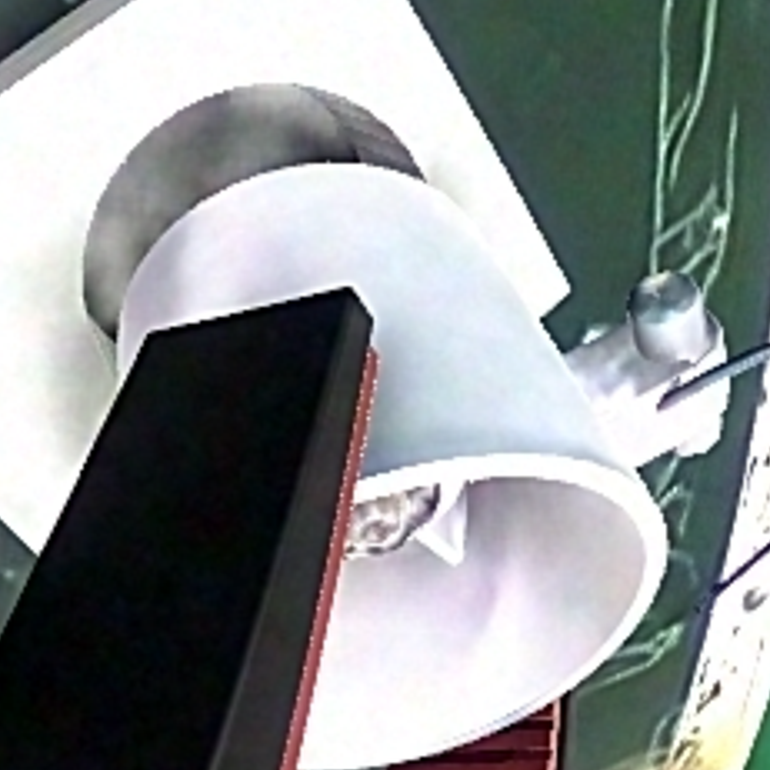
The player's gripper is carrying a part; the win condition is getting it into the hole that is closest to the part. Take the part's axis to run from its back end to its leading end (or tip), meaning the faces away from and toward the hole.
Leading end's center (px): (312, 332)
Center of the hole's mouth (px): (270, 270)
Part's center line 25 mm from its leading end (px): (349, 452)
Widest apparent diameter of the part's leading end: 383 px
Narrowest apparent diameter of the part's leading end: 296 px
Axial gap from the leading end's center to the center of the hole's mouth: 10.7 mm
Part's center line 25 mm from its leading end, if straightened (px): (384, 399)
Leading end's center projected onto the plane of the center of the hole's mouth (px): (288, 309)

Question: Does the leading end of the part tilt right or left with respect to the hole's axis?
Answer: Right

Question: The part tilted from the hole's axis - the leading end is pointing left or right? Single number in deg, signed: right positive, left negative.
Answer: 8

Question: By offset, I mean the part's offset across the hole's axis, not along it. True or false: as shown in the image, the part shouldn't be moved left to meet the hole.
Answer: False

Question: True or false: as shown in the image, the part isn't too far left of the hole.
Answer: True

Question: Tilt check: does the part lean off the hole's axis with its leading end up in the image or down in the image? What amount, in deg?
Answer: Up, 17°

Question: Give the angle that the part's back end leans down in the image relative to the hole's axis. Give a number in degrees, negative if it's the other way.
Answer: 17

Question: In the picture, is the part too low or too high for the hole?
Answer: It's too low in the picture.

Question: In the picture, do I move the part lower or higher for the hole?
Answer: Move it higher in the picture.
